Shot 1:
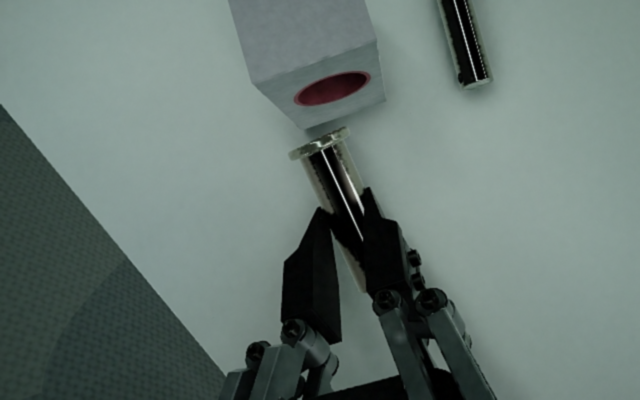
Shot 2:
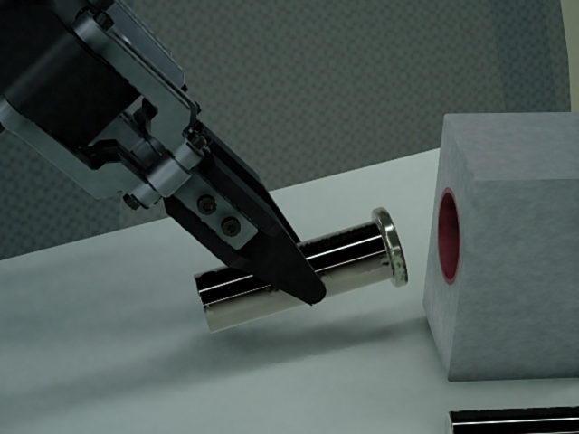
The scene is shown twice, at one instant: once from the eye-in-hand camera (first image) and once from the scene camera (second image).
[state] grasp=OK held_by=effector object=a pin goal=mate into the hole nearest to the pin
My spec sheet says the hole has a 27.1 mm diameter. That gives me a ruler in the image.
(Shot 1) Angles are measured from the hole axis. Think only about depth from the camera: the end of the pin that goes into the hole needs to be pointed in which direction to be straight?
Away from the camera

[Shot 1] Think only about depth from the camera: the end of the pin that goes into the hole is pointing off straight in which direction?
Toward the camera

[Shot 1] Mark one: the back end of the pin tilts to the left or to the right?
right

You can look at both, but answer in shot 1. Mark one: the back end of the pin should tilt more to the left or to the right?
left

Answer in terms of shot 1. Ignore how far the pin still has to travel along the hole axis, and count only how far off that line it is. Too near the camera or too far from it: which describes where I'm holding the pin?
Too far from it.

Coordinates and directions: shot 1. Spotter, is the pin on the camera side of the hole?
No
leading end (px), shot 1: [316, 138]
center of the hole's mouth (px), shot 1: [332, 89]
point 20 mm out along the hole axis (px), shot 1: [347, 139]
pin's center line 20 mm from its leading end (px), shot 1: [336, 184]
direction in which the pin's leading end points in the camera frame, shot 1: [-0.41, -0.90, -0.12]
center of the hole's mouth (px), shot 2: [448, 236]
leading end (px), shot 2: [395, 245]
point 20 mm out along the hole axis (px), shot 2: [384, 237]
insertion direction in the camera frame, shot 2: [0.99, -0.02, 0.11]
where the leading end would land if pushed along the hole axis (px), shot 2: [436, 244]
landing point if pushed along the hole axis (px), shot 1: [307, 107]
